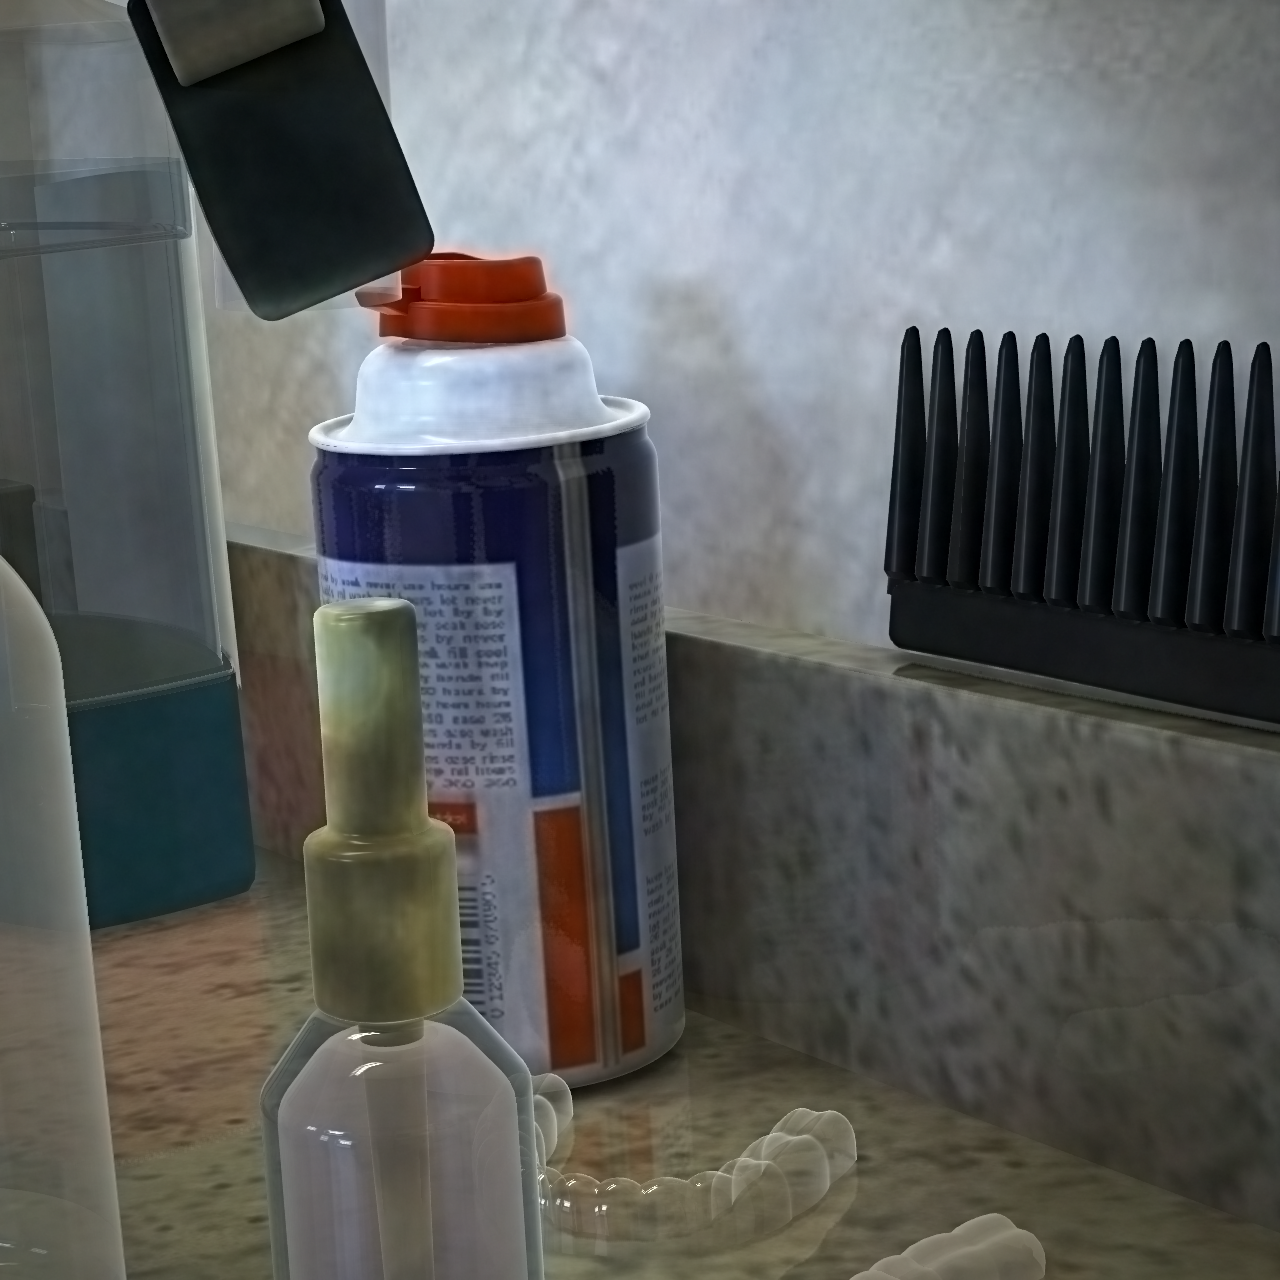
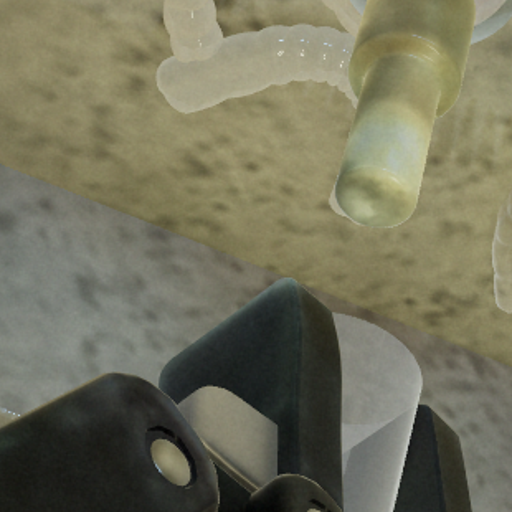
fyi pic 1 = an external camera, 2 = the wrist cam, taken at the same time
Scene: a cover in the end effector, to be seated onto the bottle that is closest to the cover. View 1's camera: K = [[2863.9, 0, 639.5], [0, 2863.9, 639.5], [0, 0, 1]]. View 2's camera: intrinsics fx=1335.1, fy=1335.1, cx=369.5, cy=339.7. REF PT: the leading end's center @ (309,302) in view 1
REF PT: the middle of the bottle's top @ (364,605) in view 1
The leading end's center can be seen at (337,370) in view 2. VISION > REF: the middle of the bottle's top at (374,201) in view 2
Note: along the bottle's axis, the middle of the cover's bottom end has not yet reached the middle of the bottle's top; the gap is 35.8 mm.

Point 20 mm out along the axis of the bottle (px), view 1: (350,435)
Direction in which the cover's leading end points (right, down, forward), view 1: [0.04, 0.98, 0.21]
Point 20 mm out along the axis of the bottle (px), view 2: (350,300)
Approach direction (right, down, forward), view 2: [0.16, -0.74, 0.66]
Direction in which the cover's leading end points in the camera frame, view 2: [0.18, -0.74, 0.65]
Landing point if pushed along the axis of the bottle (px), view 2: (382,180)
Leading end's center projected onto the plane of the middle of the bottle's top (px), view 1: (334,611)
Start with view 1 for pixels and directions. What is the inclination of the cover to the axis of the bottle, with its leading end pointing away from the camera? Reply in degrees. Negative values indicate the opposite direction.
+1
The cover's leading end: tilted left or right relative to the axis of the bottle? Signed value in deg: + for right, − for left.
-1
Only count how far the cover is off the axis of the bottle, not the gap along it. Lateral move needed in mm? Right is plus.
3.5 mm
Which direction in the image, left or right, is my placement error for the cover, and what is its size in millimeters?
Left, 3.5 mm
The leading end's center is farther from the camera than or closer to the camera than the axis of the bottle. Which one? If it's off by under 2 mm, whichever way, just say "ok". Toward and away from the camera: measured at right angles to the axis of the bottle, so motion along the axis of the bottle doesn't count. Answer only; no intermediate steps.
Closer
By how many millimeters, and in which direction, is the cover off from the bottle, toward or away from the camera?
2.5 mm toward the camera
